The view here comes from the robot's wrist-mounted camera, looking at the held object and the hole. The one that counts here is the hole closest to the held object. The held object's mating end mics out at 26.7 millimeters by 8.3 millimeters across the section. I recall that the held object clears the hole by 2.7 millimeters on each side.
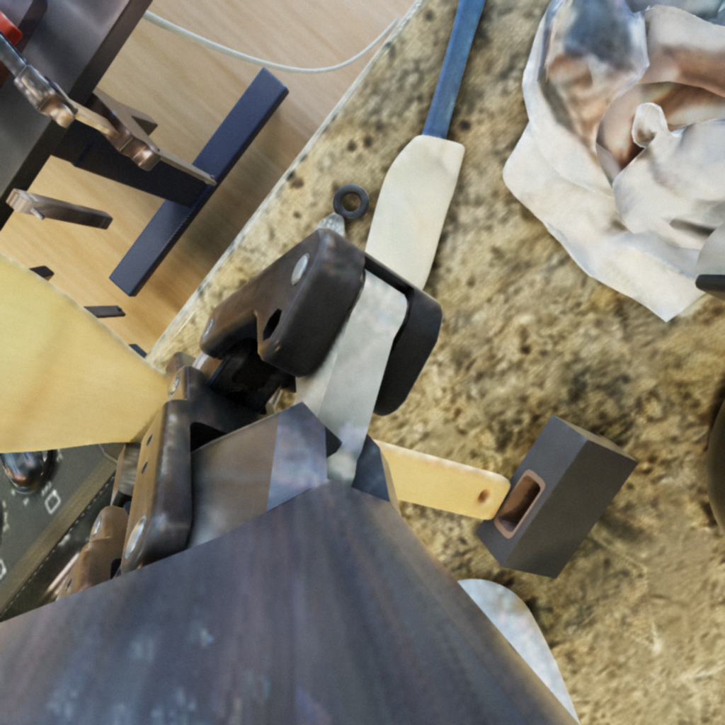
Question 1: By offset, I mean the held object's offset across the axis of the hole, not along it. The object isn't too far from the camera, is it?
Yes, it is.

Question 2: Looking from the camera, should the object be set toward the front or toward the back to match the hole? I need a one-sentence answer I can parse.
It should be set toward the front.

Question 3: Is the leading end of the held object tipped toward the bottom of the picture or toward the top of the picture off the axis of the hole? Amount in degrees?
up, 1 deg

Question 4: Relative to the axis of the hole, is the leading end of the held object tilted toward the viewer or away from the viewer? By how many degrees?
away, 8 deg

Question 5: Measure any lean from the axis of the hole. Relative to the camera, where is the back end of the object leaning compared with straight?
Toward the camera

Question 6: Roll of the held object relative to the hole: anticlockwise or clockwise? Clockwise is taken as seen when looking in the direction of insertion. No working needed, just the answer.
anticlockwise

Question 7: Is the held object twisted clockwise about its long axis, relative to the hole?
no
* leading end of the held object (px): (498, 498)
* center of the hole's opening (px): (518, 503)
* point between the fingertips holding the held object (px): (174, 413)
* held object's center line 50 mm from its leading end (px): (442, 483)
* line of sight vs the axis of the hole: 40 deg
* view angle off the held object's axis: 35 deg
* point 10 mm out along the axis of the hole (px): (506, 499)
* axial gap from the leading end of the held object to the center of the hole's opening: 2.1 mm
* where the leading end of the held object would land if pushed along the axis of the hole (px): (501, 499)
